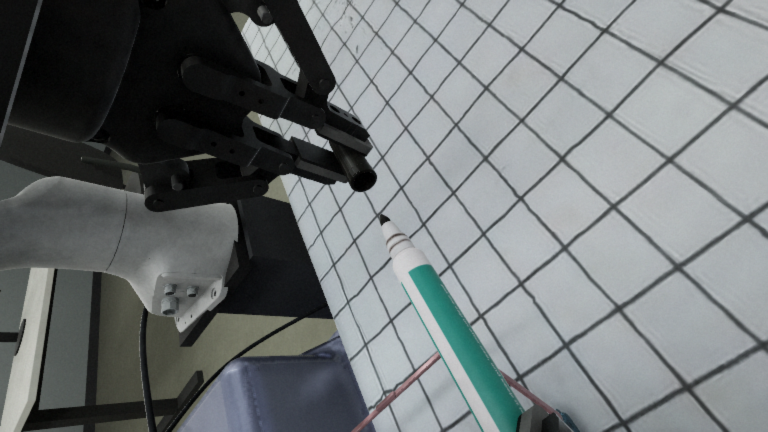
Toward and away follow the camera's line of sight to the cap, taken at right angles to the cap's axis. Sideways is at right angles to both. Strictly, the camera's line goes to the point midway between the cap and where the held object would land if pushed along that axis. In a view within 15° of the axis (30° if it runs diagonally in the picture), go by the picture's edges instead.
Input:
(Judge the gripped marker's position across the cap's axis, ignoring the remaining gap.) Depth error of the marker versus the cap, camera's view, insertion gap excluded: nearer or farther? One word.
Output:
nearer

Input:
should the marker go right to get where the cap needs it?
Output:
yes

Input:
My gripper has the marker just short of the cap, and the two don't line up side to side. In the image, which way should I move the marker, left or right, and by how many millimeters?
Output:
Right, 1.4 mm
